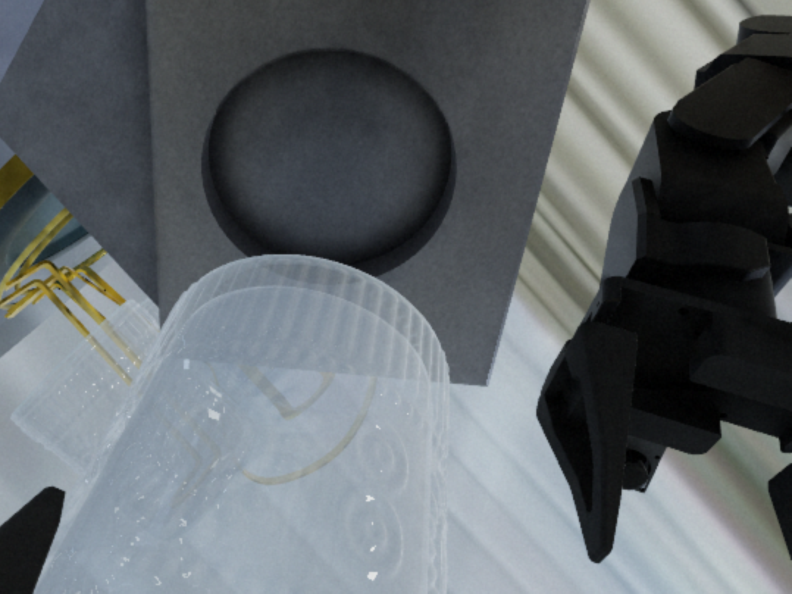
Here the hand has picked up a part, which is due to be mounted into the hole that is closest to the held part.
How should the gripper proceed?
Swing the part's tail end 8.2° right and 12.4° toward the camera, pivoting on its leading end. Shift the part 1.1 mm right and 31.4 mm toward the camera. Then guide it straight in.
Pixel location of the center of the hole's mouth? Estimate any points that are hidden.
(328, 177)
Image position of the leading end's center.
(310, 347)
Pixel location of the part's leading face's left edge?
(186, 323)
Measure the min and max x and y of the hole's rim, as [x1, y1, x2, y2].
[201, 47, 455, 284]
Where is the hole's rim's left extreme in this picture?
(201, 166)
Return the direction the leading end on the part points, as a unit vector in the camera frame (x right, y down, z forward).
[0.19, -0.64, 0.74]
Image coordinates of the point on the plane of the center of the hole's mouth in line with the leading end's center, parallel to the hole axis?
(316, 270)
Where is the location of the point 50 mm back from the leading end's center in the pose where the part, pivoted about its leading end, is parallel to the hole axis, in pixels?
(296, 508)
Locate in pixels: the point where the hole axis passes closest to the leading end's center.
(323, 242)
